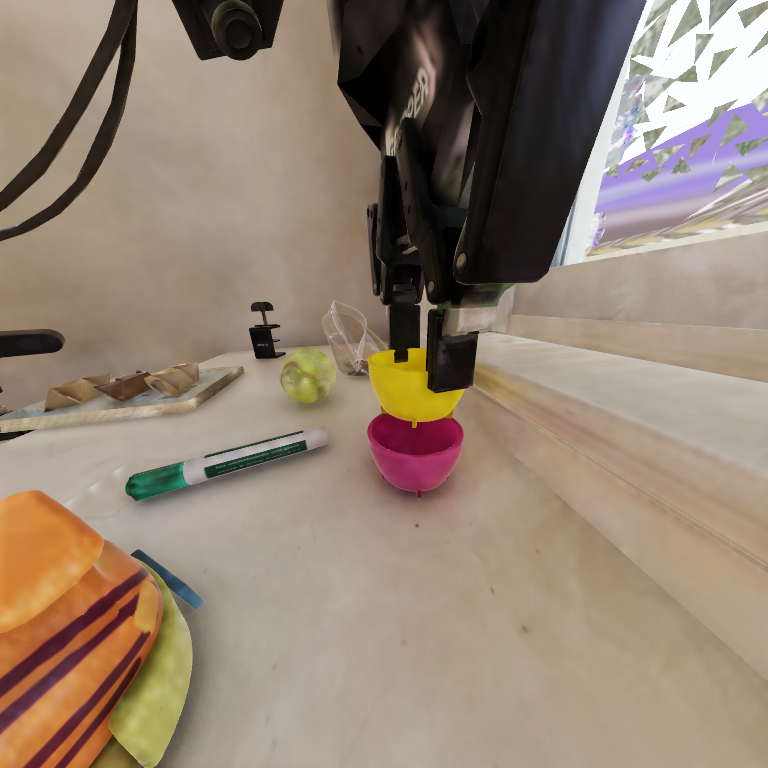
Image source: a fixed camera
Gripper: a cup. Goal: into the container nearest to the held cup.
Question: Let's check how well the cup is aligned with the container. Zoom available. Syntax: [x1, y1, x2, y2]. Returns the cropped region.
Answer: [310, 290, 500, 480]
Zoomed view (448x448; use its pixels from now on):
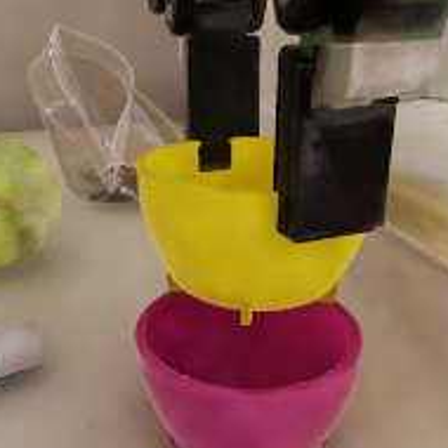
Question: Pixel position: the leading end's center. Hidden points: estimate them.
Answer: (250, 284)
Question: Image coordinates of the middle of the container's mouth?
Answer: (245, 323)
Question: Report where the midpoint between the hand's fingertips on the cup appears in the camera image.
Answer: (262, 206)
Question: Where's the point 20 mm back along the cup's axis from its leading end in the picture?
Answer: (253, 213)
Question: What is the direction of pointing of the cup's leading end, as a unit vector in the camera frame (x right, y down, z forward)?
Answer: [0.01, 0.94, 0.34]
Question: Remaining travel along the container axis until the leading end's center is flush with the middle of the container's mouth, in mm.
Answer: 9 mm
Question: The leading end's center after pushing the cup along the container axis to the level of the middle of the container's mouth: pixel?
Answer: (250, 313)
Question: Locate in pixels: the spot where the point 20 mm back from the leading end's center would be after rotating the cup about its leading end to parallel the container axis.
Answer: (251, 213)
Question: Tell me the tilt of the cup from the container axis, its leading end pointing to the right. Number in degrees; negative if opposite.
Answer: -1.5
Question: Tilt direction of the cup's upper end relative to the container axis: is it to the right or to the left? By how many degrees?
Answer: Right, 1.5°
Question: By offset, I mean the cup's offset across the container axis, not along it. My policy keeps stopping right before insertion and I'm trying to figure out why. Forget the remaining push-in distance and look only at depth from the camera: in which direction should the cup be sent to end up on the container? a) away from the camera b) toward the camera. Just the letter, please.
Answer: b
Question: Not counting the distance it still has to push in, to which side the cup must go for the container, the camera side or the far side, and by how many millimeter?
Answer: To the camera side, 6 mm.
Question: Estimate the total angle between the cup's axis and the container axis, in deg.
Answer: 1.5°
